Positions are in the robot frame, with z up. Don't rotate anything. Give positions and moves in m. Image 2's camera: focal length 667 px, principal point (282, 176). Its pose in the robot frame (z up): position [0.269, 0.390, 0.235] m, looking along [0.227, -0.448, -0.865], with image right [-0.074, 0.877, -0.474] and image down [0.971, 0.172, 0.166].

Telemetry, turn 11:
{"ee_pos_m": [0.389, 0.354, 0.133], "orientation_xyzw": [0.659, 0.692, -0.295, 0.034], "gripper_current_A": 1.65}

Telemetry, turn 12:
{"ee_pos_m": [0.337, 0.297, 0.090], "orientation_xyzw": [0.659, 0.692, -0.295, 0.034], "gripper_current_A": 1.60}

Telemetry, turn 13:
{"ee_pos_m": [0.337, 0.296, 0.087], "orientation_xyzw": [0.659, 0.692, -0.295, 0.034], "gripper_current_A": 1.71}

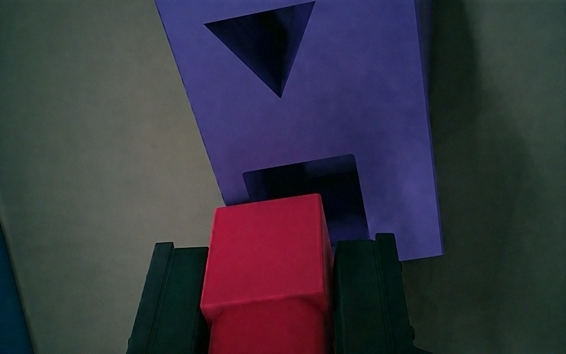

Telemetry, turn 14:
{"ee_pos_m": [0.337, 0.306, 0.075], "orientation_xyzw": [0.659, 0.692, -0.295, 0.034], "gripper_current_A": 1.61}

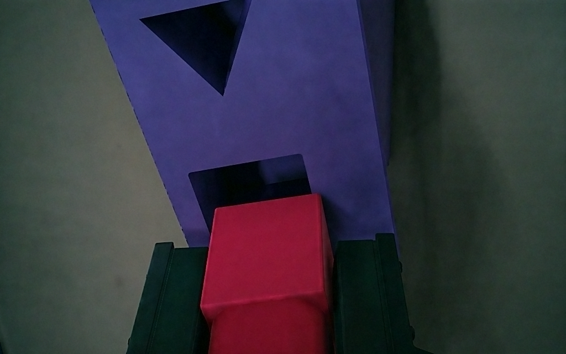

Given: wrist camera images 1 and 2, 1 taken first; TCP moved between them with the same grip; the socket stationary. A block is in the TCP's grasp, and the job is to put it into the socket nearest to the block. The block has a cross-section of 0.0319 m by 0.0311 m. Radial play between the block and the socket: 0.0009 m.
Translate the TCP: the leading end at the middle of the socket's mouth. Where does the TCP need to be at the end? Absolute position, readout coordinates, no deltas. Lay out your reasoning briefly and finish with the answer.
Now at [0.337, 0.306, 0.075]
Move by [-0.011, -0.004, 0.007]
x: 0.337 - 0.011 = 0.326
y: 0.306 - 0.004 = 0.302
z: 0.075 + 0.007 = 0.082
So: [0.326, 0.302, 0.082]

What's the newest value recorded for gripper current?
1.61 A

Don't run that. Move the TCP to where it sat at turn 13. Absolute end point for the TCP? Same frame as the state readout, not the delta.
[0.337, 0.296, 0.087]
